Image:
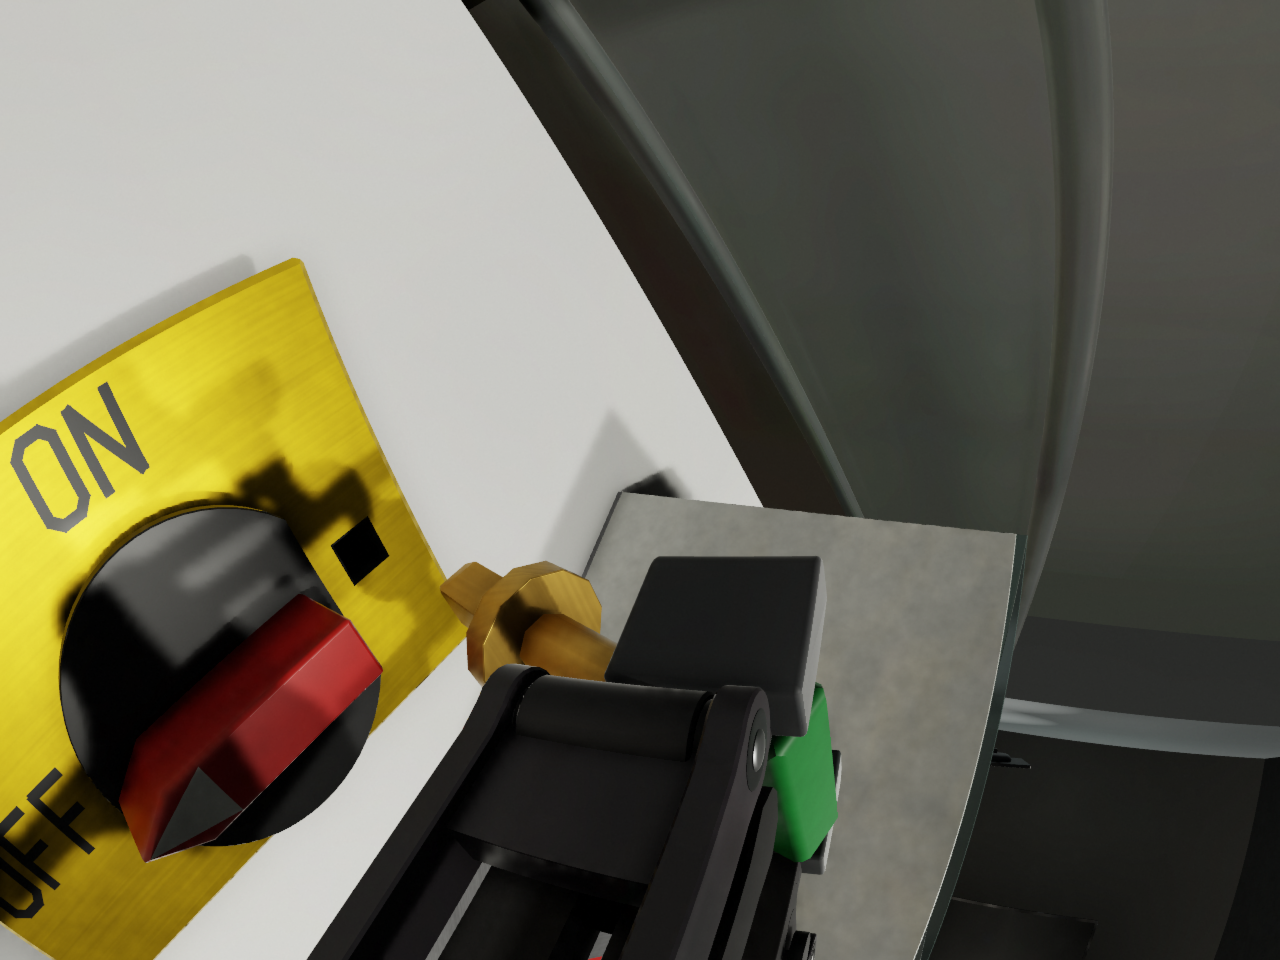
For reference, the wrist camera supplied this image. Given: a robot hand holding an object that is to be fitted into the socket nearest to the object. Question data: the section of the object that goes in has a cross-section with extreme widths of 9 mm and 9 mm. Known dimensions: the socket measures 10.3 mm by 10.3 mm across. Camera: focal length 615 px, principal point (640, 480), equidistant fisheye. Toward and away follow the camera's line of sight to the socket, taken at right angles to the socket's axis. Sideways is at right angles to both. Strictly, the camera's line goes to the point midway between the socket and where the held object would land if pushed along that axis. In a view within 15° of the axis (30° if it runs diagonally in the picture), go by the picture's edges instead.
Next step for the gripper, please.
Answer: Tilt the object's rear end 10° up in the image and 5° away from the camera, pivoting on its leading end. Roll it 5° clockwise, as seen from its rear end. Shift the object 1 mm up in the image and 2 mm toward the camera. Then push it straight in.
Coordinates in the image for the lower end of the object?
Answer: (460, 587)
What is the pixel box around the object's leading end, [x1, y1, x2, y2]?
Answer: [435, 559, 484, 614]
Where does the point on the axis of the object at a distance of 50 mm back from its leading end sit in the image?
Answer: (652, 705)
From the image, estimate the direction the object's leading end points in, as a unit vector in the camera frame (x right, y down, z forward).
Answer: [-0.72, -0.20, 0.67]
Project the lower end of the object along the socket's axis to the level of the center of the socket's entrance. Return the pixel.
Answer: (366, 555)
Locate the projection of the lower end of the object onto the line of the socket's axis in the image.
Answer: (454, 581)
